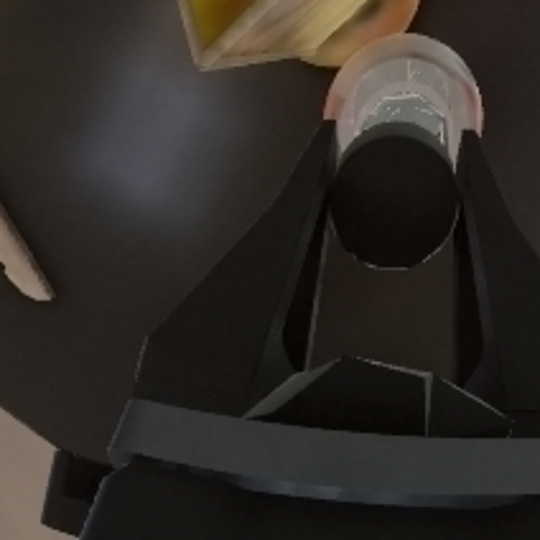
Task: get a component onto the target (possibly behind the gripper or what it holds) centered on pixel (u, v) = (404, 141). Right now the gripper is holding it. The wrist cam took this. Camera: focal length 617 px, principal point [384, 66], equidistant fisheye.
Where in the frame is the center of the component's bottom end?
[394, 186]
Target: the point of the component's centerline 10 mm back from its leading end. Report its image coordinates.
[394, 198]
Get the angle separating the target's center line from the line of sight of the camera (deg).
8
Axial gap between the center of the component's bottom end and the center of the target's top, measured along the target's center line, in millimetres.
Unclear from nearly end-on: probably 17 to 37 mm. A look from the side would help.
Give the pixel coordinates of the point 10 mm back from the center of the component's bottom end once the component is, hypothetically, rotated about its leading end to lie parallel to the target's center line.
[394, 195]
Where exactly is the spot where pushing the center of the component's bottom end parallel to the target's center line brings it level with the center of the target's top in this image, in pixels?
[395, 164]
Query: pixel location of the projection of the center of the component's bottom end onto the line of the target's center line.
[406, 158]
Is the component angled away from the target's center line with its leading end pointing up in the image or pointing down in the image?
up
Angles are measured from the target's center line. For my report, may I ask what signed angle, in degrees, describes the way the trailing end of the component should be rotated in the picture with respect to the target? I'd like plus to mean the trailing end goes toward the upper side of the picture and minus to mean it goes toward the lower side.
+5°
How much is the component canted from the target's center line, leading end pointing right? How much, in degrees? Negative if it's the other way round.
0
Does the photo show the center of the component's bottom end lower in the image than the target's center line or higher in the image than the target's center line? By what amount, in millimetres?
6.8 mm lower
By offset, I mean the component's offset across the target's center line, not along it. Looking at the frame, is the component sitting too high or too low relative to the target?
Too low
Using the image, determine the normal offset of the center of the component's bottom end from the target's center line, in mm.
7.4
